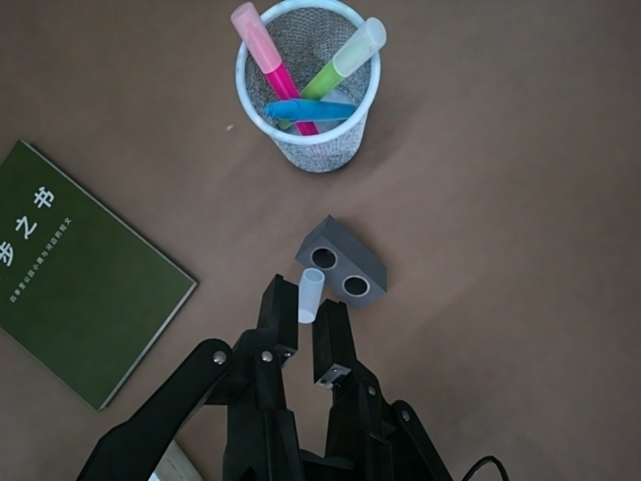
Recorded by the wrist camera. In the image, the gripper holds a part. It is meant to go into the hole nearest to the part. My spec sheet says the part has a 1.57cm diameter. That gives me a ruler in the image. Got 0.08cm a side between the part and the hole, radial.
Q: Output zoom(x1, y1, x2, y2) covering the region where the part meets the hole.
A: zoom(270, 230, 380, 340)
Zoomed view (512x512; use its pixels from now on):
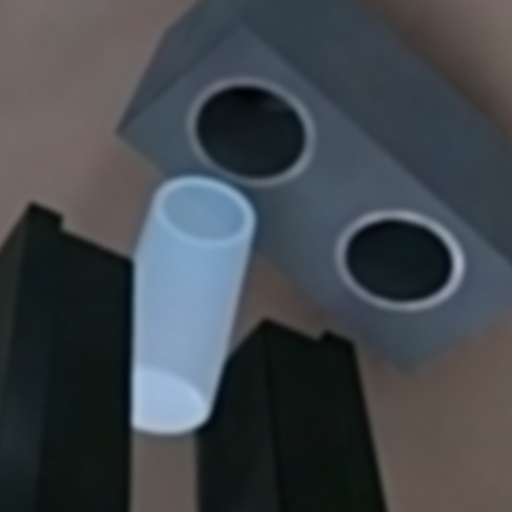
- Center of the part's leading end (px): (203, 213)
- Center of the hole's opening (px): (250, 133)
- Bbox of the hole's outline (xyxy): [195, 85, 306, 178]
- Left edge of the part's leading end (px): (153, 198)
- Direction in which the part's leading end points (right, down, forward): [0.19, -0.66, 0.73]
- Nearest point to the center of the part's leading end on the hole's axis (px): (232, 186)
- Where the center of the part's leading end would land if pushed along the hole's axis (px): (222, 159)
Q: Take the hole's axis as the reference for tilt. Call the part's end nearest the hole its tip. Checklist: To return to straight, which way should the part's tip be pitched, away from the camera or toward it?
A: The tip should be pitched 10° away from the camera.
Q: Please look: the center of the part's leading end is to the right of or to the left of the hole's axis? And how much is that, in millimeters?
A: Left, 3 mm
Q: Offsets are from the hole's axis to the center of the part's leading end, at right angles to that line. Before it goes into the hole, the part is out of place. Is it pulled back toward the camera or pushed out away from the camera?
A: Pushed out
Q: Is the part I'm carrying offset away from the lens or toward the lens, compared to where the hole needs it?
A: It's offset away from the lens.
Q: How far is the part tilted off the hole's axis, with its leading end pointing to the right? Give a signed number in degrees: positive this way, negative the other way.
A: -3
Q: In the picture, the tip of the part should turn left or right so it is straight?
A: right
